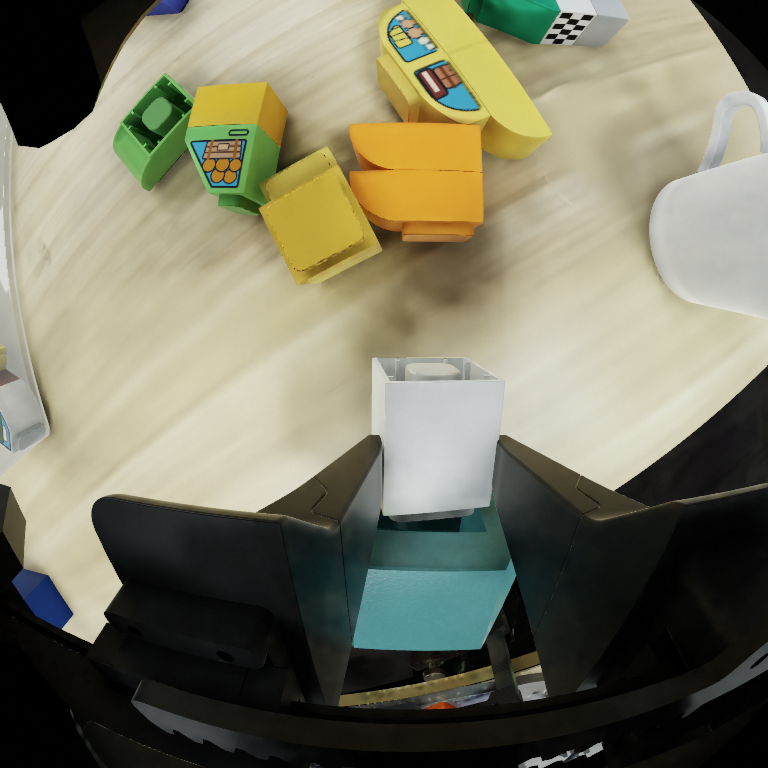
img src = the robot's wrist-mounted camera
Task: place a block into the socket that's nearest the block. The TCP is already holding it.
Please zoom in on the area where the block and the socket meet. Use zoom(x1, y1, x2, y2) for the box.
zoom(230, 310, 500, 580)
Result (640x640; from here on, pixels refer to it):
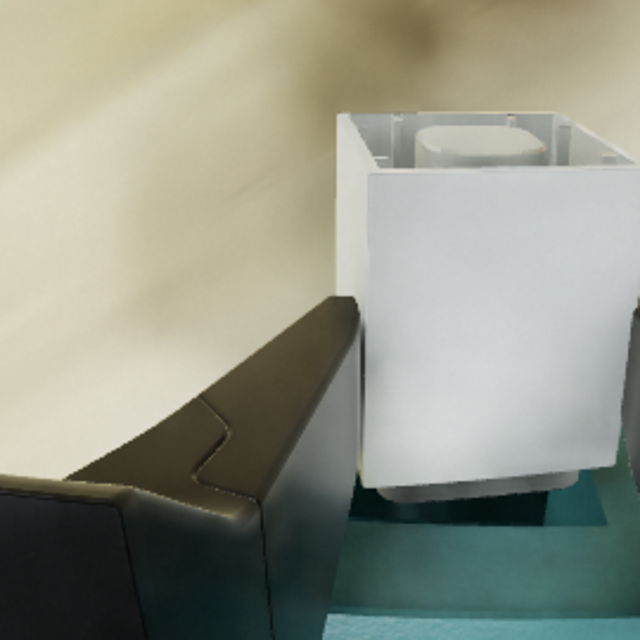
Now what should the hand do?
Turn the block 9° clockwise, as seen from its rear end. Then slide it straight in.
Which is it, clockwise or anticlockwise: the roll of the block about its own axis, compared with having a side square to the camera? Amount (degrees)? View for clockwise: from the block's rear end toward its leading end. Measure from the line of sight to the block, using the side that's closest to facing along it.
15° anticlockwise
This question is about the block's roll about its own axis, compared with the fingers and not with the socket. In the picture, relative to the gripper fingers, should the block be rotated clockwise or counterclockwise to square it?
It should be rotated clockwise.
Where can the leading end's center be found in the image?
(462, 444)
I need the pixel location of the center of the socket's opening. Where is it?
(459, 449)
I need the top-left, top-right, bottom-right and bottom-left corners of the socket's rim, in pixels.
(339, 384), (564, 392), (608, 526), (323, 519)
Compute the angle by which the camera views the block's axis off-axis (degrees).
59
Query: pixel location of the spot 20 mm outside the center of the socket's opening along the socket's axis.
(472, 319)
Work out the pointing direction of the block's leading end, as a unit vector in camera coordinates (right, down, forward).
[-0.02, 0.97, 0.26]
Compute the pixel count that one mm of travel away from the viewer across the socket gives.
3.8
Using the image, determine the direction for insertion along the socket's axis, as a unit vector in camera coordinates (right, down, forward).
[-0.04, 0.96, 0.27]
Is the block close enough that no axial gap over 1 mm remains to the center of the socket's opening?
Yes
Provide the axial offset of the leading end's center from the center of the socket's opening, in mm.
1.0
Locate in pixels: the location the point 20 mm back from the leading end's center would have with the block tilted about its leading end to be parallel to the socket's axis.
(475, 313)
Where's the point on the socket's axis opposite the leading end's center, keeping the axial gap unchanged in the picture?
(460, 443)
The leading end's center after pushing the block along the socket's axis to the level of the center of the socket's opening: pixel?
(461, 450)
